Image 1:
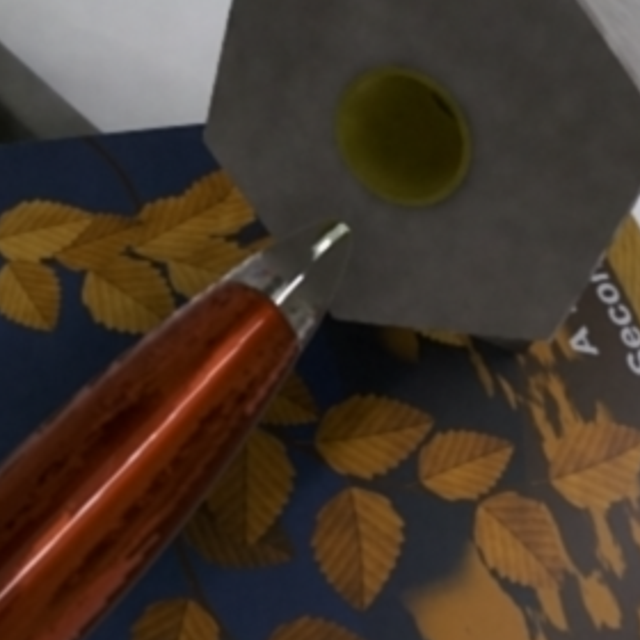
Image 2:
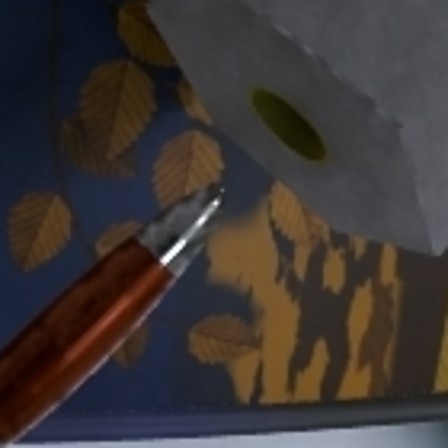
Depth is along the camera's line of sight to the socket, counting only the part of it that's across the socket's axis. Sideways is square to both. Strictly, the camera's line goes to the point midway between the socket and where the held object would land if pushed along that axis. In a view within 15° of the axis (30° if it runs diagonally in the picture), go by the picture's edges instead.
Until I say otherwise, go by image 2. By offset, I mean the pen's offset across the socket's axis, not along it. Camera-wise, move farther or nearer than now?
Nearer
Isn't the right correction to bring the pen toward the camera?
Yes
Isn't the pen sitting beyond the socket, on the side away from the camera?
Yes
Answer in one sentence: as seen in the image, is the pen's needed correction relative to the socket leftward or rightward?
Its needed correction is rightward.
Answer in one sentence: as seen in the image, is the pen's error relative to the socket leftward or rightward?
Its error is leftward.
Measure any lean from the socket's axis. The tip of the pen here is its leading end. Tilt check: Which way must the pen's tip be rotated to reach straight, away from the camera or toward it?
The tip must be rotated 8° away from the camera.
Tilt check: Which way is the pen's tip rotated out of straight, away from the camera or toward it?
The tip is rotated 8° toward the camera.
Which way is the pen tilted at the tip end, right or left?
Right
